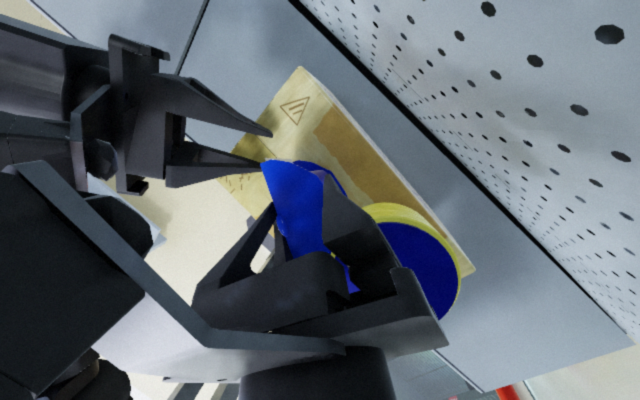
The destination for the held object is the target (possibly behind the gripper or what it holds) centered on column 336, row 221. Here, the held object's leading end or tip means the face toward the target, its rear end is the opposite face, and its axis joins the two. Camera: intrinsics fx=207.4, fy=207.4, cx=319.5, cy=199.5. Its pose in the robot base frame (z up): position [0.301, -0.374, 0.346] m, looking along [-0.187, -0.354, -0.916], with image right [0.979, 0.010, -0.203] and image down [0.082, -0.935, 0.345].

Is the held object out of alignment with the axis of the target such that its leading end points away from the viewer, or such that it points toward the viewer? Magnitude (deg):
9 degrees away

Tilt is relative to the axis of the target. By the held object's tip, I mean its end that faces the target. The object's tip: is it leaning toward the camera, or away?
away

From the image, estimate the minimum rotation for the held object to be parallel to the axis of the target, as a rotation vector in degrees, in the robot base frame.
[10, 1, 0]

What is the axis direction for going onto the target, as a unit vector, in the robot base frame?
[0.00, 0.00, -1.00]

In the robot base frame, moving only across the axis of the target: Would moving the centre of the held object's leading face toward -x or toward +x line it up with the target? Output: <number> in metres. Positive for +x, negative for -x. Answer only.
-0.0009

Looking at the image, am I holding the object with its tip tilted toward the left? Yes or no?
No

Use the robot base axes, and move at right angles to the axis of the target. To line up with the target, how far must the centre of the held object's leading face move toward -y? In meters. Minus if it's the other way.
-0.0003
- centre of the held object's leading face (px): (335, 230)
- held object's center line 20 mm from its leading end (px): (331, 237)
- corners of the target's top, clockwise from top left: (300, 65), (476, 272), (360, 326), (211, 176)
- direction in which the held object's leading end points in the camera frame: [0.22, -0.18, 0.96]
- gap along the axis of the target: 0.0177 m
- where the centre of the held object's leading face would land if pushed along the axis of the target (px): (337, 222)
